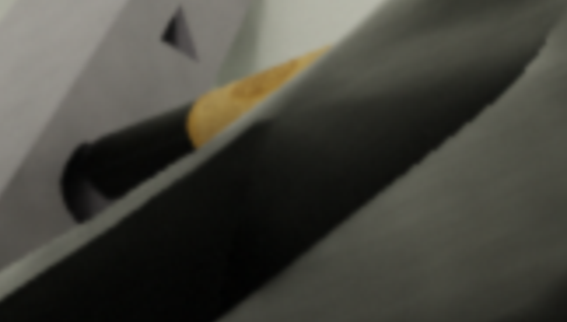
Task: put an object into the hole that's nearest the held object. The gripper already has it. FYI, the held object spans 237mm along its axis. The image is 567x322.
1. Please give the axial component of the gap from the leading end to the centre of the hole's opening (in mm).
2 mm
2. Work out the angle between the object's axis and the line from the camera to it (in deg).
42.2°
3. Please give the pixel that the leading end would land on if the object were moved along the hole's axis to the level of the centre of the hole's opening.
[93, 173]
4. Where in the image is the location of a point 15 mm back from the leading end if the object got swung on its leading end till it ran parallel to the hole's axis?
[213, 132]
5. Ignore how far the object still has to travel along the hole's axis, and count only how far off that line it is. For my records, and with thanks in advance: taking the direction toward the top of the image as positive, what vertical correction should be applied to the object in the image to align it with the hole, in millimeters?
-2 mm
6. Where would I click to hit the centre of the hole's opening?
[95, 191]
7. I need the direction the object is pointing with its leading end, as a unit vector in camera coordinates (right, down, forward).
[-0.77, 0.36, 0.53]
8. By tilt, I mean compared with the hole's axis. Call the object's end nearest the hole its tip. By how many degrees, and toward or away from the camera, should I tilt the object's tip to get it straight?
10.3 degrees, toward the camera.
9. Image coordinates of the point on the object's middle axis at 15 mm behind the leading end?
[198, 135]
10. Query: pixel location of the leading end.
[105, 169]
